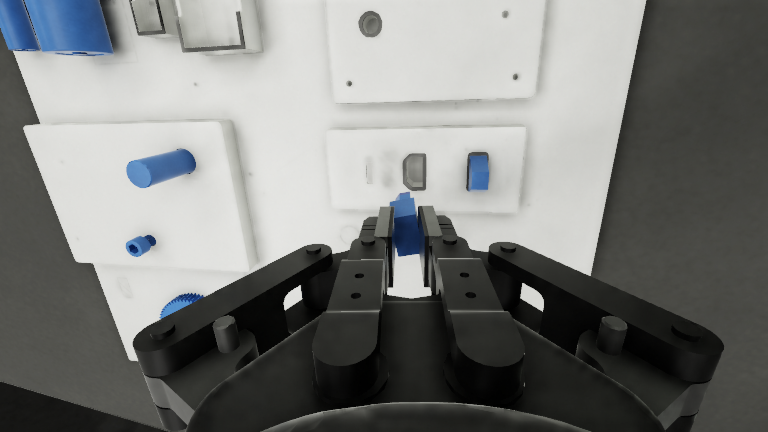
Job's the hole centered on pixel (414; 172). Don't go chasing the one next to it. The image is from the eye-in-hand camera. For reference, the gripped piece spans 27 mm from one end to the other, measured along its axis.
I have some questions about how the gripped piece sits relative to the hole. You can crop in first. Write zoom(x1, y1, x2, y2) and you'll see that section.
zoom(310, 130, 460, 280)
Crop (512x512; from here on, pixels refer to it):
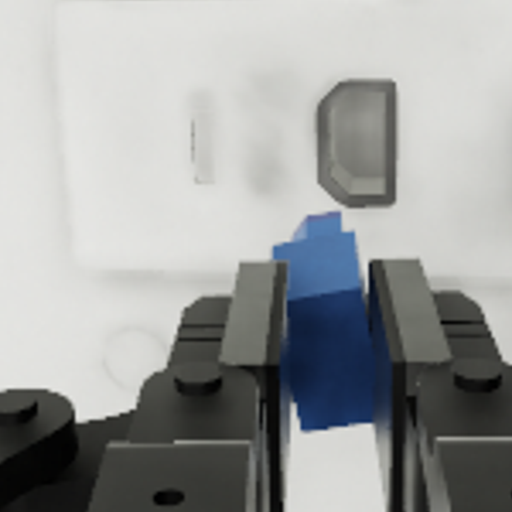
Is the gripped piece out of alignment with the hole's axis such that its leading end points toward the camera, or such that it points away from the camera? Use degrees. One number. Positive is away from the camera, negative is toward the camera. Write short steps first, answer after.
Leading end at [325, 266]
20 mm back along its center line: [328, 334]
If it were straight, that would be at [309, 314]
The difference has a component of 13.9 px away from the camera
At about 6.72 px/mm, that's 13.9 / 6.72 = 2.1 mm
Its rear end leans asin(2.1 / 20) = 6° that way, so its leading end points toward the camera
Final answer: -6
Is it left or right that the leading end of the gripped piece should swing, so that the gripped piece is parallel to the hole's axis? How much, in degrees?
right, 10°
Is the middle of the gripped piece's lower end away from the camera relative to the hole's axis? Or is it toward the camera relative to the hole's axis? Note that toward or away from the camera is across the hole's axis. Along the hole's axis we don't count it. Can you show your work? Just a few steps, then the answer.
Leading end at [325, 266], hole at [356, 144]
Gap along the axis ≈ 35.2 mm
Pushed straight in, it lands at [346, 201]
Its miss has a component of 57.4 px away from the camera
Scale that way ≈ 5.44 px/mm
Offset = 57.4 / 5.44 = 10.6 mm
Final answer: away
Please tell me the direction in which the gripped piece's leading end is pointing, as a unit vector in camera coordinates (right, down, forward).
[0.03, -0.49, 0.87]
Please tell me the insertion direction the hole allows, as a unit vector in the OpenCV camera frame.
[0.16, -0.35, 0.92]
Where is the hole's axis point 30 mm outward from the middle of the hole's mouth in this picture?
[340, 190]
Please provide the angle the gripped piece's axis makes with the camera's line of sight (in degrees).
28°
